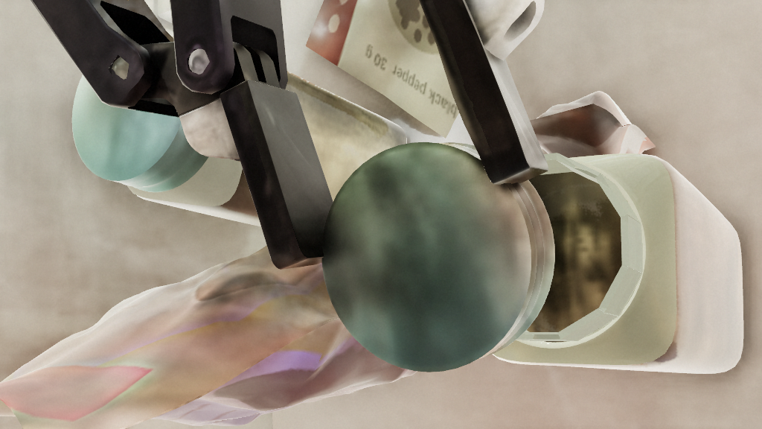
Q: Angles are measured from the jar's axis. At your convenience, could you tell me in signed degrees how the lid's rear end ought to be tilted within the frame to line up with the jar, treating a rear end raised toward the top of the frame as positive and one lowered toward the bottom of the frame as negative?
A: +8.5°
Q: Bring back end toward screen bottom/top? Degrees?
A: Toward screen top, 8.5°
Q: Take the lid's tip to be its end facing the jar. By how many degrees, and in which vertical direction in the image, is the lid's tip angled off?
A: 8.5° up
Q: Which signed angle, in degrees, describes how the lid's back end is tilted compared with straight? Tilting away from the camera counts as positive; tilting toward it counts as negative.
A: -6.8°
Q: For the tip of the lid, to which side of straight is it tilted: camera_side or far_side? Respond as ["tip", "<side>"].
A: ["tip", "far_side"]
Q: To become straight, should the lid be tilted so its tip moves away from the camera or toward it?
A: It should be tilted so its tip moves toward the camera.
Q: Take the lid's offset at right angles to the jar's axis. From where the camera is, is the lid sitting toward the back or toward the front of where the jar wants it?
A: back
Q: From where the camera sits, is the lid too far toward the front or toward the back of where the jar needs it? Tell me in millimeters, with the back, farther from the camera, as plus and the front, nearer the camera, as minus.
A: +14.6 mm
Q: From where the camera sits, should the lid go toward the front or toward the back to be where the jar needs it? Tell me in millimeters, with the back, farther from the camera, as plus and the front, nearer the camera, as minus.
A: -14.6 mm
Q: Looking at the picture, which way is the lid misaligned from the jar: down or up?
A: Down
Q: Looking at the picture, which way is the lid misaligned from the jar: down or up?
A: Down
